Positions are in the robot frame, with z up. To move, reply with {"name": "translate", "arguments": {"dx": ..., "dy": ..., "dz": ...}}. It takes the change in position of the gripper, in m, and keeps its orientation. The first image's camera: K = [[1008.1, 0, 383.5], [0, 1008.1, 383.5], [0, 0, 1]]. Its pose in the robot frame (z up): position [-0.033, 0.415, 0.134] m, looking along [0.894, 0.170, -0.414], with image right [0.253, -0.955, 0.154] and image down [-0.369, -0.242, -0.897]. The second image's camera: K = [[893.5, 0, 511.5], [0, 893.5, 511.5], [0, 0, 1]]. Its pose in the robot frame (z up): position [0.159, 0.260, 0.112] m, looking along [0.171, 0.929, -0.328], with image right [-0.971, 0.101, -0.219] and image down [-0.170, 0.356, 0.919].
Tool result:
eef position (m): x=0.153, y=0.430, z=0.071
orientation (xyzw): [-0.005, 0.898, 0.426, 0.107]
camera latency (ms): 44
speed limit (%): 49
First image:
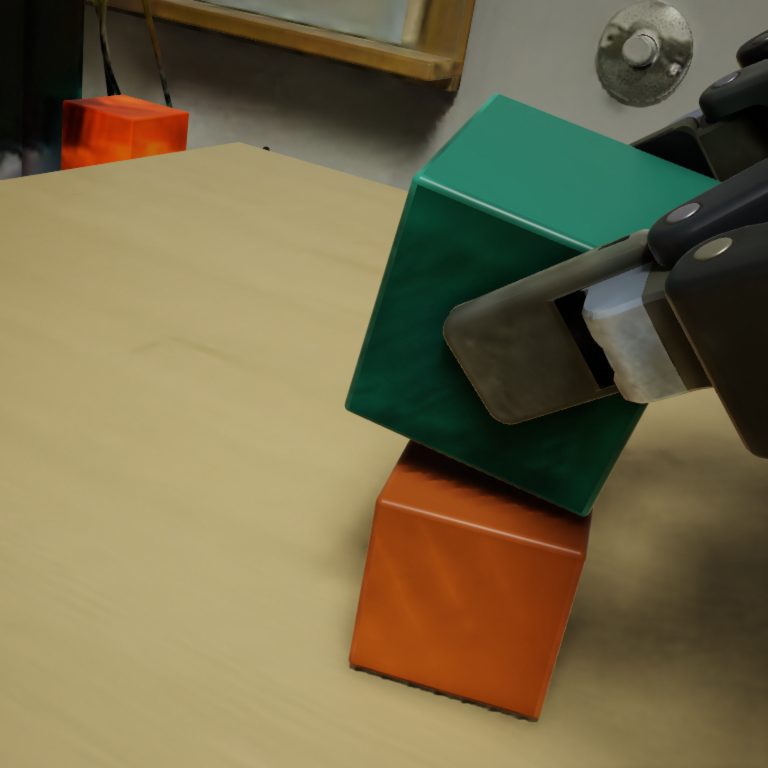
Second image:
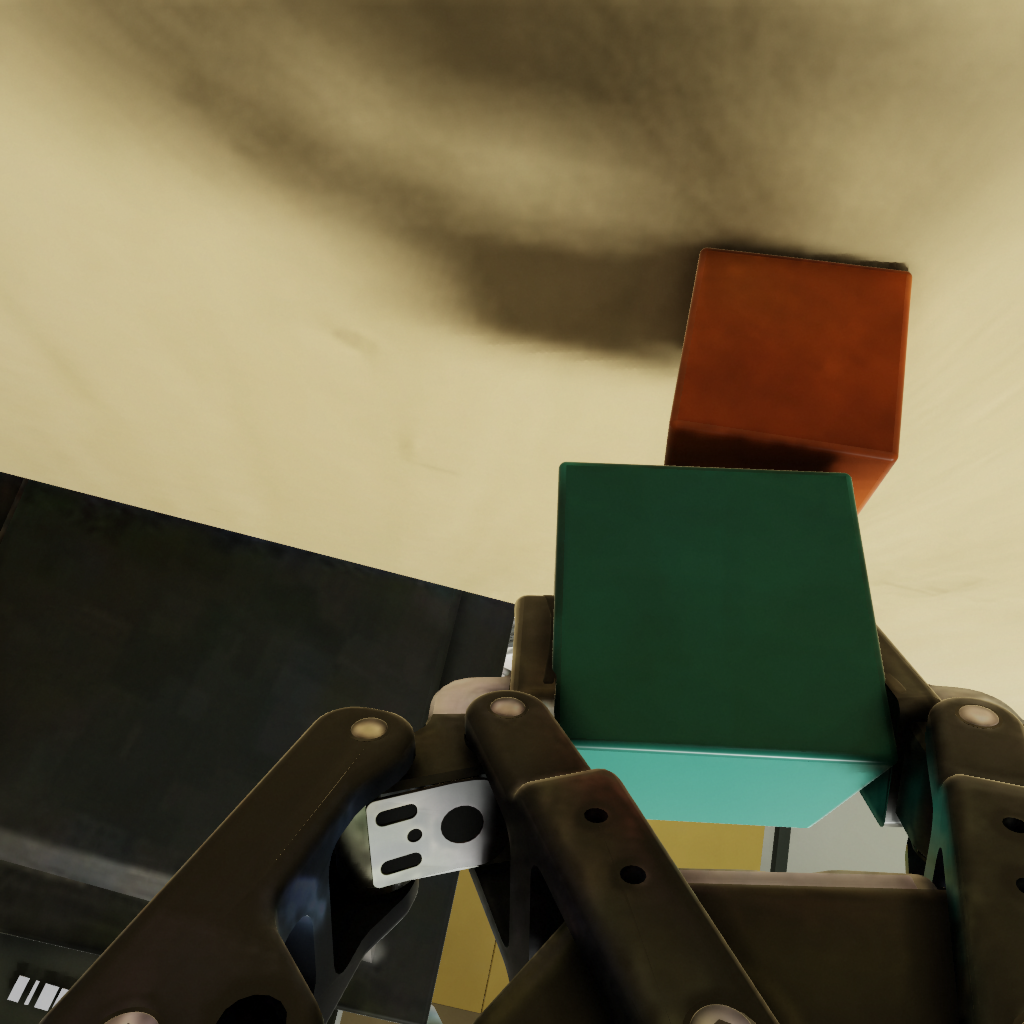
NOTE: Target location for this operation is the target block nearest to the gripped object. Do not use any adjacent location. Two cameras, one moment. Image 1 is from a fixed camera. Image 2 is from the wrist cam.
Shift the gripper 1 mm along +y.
{"name": "translate", "arguments": {"dx": 0.000, "dy": 0.001, "dz": 0.000}}
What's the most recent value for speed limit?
49%
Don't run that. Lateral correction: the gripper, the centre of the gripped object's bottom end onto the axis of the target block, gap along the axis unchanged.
{"name": "translate", "arguments": {"dx": -0.013, "dy": -0.004, "dz": 0.000}}
